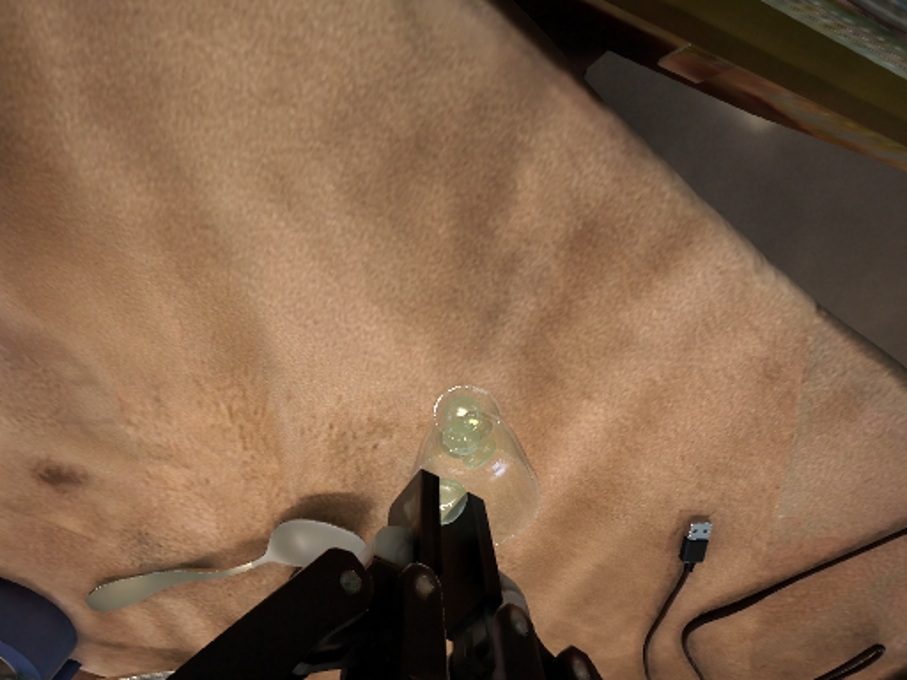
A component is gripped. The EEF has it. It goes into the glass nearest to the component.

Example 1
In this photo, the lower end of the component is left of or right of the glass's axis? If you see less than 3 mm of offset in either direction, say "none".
Left
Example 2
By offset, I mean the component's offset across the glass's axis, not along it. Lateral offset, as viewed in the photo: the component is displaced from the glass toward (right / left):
Left
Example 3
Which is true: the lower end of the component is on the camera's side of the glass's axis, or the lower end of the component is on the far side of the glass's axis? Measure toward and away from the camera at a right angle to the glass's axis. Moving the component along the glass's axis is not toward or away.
Camera's side
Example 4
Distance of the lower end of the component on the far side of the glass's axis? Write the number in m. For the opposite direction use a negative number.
-0.008
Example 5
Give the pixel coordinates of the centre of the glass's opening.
(473, 502)
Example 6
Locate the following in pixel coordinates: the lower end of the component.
(441, 494)
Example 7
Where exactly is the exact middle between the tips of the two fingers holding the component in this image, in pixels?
(436, 502)
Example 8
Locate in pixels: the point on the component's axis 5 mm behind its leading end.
(441, 504)
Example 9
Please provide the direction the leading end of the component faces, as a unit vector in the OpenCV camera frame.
[-0.03, -0.33, 0.94]
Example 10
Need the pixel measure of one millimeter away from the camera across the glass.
2.0
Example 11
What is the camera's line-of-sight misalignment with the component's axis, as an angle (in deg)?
41
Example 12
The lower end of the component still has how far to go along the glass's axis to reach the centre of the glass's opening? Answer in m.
0.004 m
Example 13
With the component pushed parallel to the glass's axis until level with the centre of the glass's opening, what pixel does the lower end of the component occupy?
(441, 485)
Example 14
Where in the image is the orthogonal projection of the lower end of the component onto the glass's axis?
(474, 510)
